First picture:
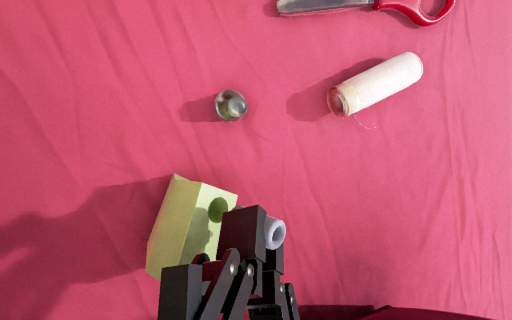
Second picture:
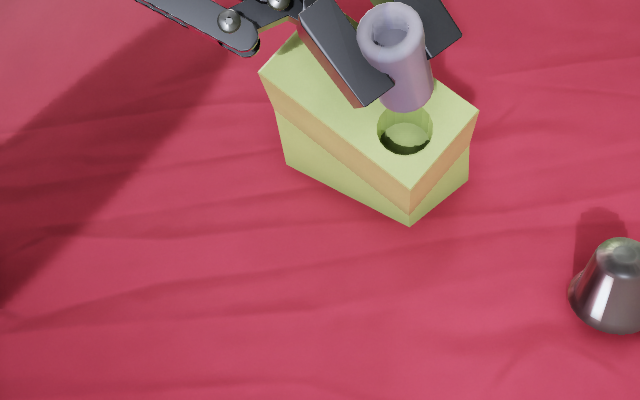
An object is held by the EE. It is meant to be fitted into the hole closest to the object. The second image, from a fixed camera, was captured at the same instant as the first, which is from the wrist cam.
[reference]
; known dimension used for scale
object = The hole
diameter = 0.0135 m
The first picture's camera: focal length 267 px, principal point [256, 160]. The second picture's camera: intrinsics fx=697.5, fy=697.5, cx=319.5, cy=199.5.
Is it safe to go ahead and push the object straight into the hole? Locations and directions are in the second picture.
Not yet. Swing the object's rear end 8 deg right, pivoting on its leading end. Move the object 3.0 mm towards the camera. Then guide it straight in.
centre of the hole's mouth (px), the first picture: [218, 210]
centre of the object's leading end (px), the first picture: [236, 217]
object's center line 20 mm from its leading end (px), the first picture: [268, 231]
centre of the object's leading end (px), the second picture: [405, 88]
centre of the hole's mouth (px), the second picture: [404, 128]
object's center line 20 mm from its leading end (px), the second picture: [392, 42]
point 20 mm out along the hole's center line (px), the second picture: [405, 94]
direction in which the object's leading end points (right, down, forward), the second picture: [0.24, 0.29, 0.93]
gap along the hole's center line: 16.5 mm
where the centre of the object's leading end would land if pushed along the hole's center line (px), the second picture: [404, 116]
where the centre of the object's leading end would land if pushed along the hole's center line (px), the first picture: [214, 212]
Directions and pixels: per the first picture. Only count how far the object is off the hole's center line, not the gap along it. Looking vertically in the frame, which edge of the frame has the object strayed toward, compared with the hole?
The bottom edge
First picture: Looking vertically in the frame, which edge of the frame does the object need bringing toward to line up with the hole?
The top edge
